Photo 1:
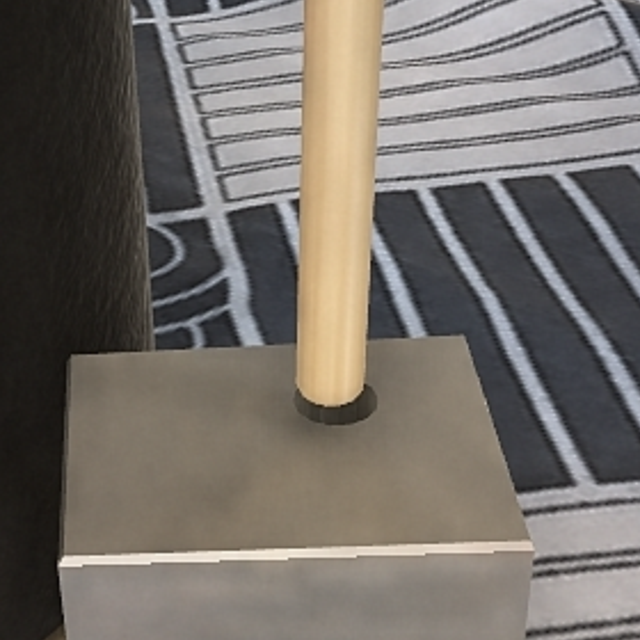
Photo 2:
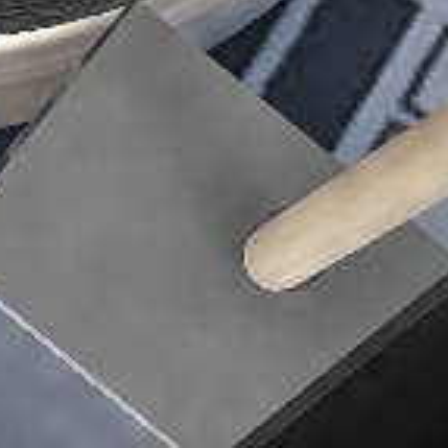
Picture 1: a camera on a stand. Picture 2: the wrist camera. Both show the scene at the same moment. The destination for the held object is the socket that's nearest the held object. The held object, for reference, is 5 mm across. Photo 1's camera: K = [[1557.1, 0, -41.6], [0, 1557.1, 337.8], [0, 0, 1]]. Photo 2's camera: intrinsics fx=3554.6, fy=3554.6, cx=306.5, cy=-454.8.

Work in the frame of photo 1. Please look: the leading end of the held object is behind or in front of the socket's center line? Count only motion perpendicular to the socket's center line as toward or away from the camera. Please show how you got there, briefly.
Photo 1: leading end at [329, 389], socket at [335, 400]
Photo 2: leading end at [274, 258], socket at [288, 249]
Let g be the gap along the axis, d the offset away from photo 1's camera, and s the offset to the right in photo 1
s ≈ -0.4 mm
In photo 1 it looks 0.8 mm out along the axis: 0.8 g + 0.6 d = 0.8
In photo 2 it looks -1.2 mm out along the axis: 0.3 g + 0.94 d + 0.15 s = -1.2
Solving: g = 2.5 mm, d = -2.0 mm
=> In front
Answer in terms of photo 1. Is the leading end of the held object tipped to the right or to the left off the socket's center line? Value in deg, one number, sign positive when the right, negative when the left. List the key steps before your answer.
Leading end at [329, 389]
20 mm back along its center line: [338, 155]
If it were straight, that would be at [332, 151]
The difference has a component of 5.7 px to the right
At about 15.26 px/mm, that's 5.7 / 15.26 = 0.4 mm
Its back end leans asin(0.4 / 20) = 1° that way, so its leading end points to the left
=> -1
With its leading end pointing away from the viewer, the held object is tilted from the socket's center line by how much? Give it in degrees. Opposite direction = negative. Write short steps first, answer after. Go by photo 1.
If it were straight, the held object would be seen about 54° from end-on
It's seen about 52° from end-on
Its back end leans 54 - 52 = 2° toward the viewer, so its leading end points away from the viewer
=> 2
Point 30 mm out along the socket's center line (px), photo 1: [340, 34]
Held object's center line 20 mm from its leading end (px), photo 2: [342, 216]
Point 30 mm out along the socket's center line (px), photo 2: [396, 168]
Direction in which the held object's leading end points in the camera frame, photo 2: [-0.24, 0.33, 0.91]
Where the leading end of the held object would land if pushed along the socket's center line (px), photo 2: [266, 264]
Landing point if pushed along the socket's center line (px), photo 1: [329, 415]
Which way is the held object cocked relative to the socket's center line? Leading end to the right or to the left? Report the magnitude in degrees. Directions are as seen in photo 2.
0°
